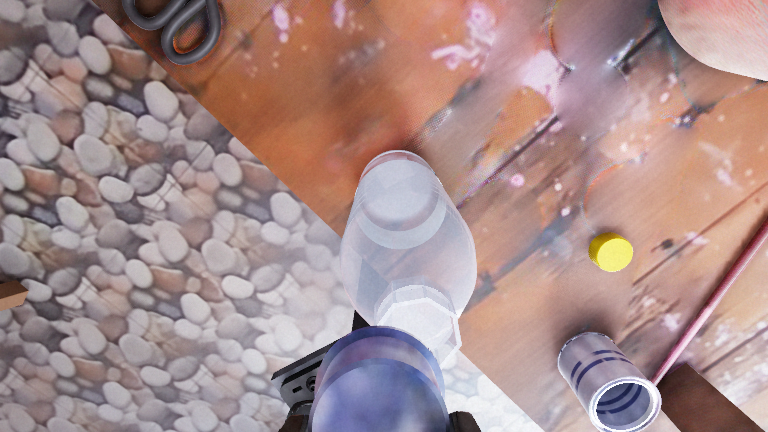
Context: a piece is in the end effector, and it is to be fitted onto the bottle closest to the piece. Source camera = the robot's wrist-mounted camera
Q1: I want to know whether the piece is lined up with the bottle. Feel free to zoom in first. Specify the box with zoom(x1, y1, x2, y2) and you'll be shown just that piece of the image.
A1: zoom(270, 182, 520, 432)
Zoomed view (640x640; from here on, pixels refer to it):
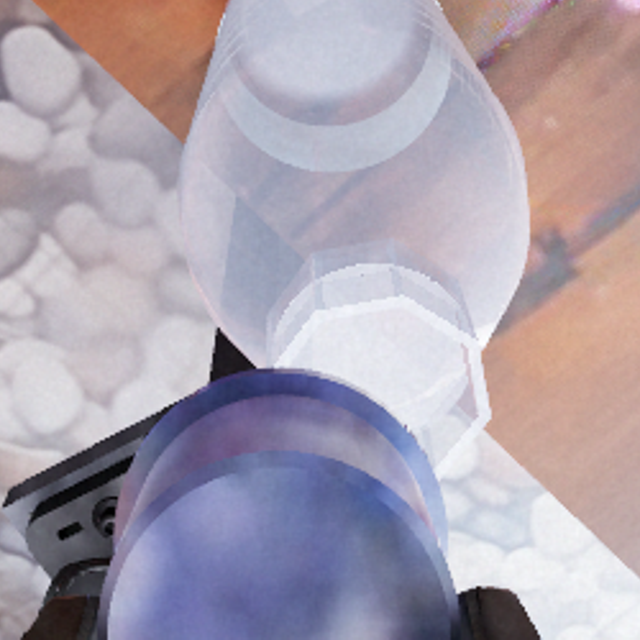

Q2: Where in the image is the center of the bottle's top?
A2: (379, 398)

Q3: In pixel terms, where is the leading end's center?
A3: (281, 530)

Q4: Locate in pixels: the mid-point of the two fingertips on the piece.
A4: (281, 632)

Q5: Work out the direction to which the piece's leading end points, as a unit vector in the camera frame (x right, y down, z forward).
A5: [0.00, -0.02, 1.00]

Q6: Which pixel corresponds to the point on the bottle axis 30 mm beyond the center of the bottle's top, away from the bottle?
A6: (403, 579)

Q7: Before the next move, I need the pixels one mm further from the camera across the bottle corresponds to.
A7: 7.3

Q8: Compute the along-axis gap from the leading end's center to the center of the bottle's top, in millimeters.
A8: 21.6

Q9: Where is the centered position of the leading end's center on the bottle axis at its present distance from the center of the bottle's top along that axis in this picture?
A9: (395, 518)

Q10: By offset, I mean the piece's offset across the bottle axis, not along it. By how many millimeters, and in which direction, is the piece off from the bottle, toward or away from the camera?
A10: 0.7 mm away from the camera

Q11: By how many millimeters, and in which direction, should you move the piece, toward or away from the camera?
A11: 0.7 mm toward the camera

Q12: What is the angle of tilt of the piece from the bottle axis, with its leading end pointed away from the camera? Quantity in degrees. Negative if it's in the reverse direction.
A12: 15

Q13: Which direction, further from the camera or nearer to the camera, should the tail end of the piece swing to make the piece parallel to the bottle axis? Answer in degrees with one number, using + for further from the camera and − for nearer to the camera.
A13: 15

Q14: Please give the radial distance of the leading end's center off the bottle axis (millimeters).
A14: 11.5
